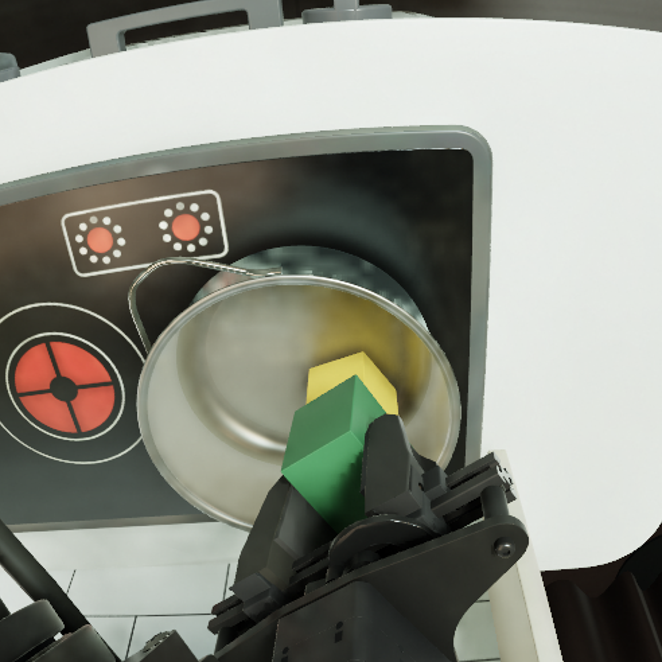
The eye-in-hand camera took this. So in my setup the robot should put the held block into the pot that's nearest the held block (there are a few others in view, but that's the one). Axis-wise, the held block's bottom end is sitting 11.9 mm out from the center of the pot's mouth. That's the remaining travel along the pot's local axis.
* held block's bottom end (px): (357, 433)
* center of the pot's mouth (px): (296, 427)
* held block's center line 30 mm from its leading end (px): (353, 483)
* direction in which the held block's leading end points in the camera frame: [0.03, -0.61, 0.79]
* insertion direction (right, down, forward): [-0.03, -0.68, 0.74]
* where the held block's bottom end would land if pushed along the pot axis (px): (357, 413)
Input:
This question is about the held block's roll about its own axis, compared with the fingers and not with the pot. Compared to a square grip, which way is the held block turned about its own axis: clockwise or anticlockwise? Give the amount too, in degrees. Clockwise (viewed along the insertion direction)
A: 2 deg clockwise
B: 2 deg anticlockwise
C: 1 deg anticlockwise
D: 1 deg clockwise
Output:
A
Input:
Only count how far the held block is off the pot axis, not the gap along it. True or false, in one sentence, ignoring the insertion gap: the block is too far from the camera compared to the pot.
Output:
False, it is not too far from the camera.
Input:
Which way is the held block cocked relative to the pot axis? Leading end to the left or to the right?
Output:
right
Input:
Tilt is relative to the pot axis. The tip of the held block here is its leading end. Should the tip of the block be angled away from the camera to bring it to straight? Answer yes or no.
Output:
no
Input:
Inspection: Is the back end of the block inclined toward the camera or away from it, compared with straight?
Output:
The back end is inclined 5° toward the camera.
